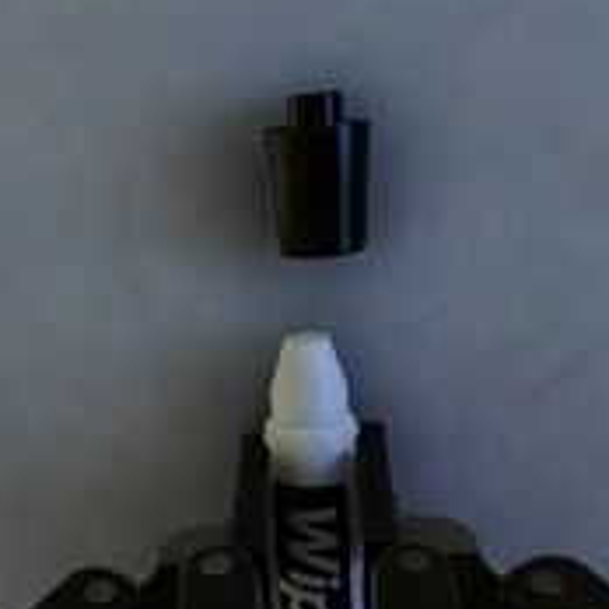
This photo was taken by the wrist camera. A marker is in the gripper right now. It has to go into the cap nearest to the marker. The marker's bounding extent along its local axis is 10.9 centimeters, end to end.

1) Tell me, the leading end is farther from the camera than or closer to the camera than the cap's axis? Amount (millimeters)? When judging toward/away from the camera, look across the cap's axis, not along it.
Can't tell exactly from this view: probably between 12.0 mm closer and 5.0 mm farther. A closer look or another angle would help.

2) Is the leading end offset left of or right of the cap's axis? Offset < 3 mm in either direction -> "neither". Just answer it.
Left

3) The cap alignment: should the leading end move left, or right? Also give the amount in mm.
3.9 mm right
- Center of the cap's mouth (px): x=322, y=250
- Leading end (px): x=306, y=337
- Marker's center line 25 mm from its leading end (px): x=312, y=461
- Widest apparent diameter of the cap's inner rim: 81 px
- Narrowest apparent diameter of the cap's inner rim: 13 px
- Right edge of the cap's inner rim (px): x=362, y=247
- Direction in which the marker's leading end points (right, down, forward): [-0.09, -0.95, -0.29]
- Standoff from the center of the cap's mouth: 15.7 mm
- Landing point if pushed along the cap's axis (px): x=301, y=254
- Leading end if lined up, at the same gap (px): x=326, y=333
